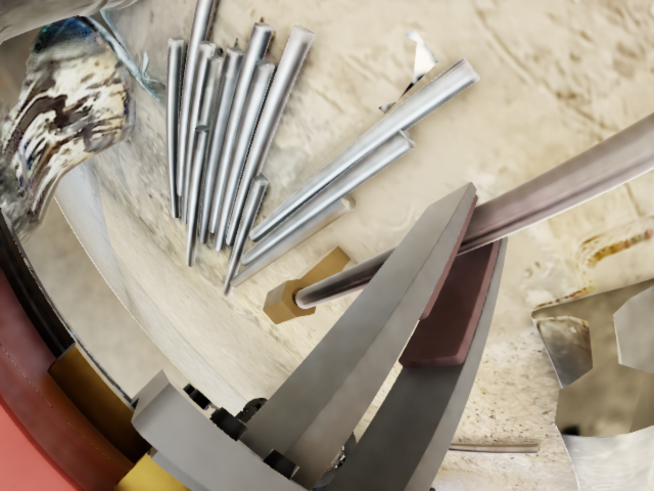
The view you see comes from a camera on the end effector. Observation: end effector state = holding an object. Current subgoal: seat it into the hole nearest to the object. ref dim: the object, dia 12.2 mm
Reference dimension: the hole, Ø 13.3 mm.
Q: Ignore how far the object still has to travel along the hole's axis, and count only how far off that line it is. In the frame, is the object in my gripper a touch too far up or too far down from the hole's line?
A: down
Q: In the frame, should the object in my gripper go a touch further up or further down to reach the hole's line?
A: up
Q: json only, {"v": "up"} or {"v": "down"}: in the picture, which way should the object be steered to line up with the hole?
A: {"v": "up"}
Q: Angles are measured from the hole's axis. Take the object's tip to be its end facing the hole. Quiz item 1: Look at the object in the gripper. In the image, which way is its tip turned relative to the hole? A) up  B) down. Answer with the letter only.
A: A
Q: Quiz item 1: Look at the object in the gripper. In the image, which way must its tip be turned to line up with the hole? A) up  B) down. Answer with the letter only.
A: B
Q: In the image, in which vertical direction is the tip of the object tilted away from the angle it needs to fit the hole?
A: Up
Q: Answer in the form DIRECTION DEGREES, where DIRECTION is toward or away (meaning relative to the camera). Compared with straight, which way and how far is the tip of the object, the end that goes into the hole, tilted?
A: away 2
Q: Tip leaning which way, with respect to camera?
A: Away from the camera.
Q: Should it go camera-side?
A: No.
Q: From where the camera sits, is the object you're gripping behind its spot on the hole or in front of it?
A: In front
